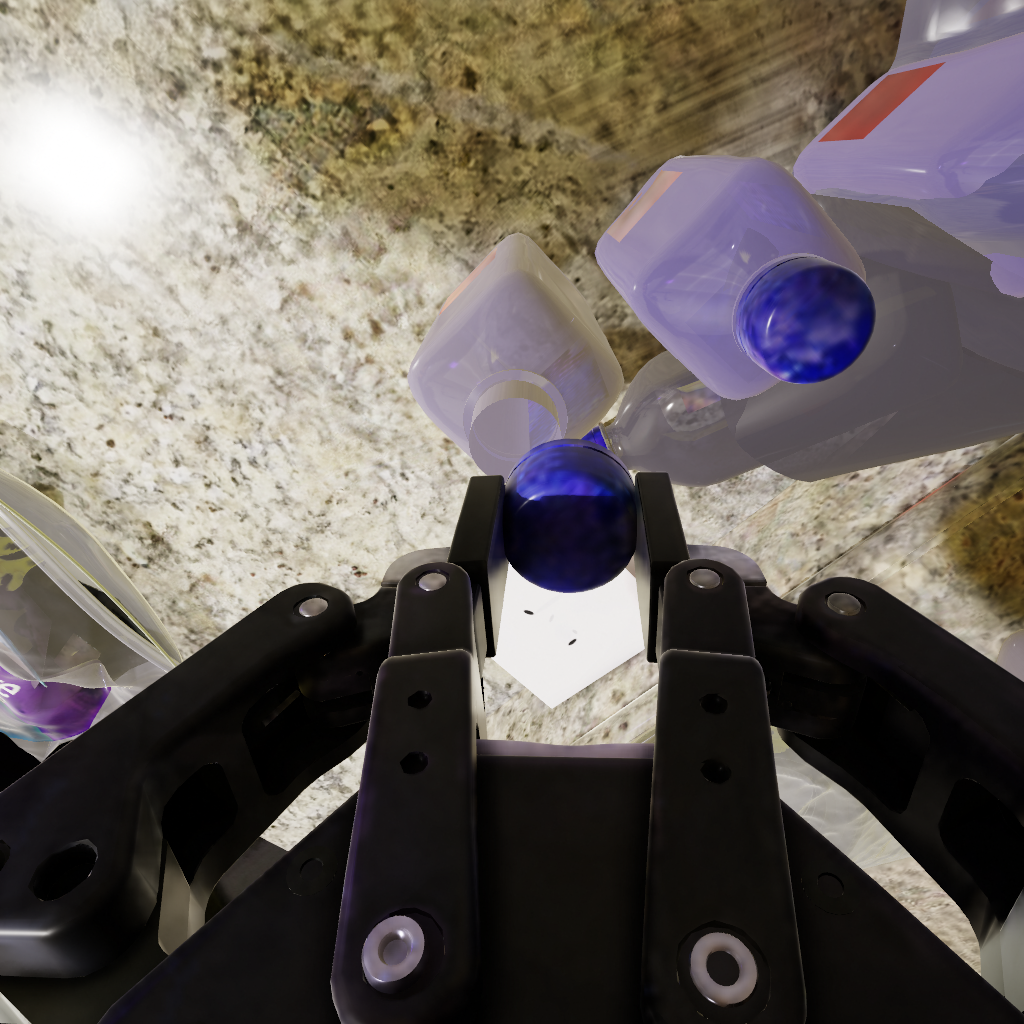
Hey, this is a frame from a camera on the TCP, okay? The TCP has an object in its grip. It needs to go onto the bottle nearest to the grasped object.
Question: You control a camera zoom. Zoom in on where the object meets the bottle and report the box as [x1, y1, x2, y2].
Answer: [430, 290, 760, 620]
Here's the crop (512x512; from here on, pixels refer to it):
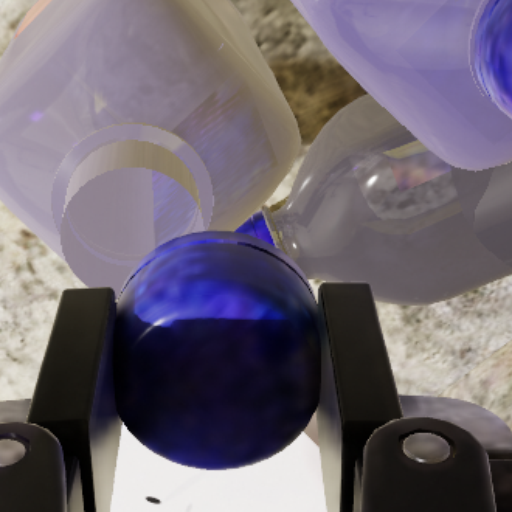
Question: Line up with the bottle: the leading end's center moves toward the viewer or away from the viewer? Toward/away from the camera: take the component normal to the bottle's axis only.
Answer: Toward
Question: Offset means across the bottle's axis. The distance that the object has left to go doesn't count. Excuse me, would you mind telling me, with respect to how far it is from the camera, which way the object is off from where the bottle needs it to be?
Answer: Too far from the camera
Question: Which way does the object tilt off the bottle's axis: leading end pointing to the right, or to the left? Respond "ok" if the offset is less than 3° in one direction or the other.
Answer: Right
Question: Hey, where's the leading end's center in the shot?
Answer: x=216, y=322
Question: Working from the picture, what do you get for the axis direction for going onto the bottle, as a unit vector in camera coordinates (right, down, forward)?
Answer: [0.00, -0.48, 0.88]
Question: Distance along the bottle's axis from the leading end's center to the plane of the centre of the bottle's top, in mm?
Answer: 33.1 mm
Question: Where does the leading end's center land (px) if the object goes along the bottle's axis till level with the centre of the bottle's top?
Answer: x=201, y=238
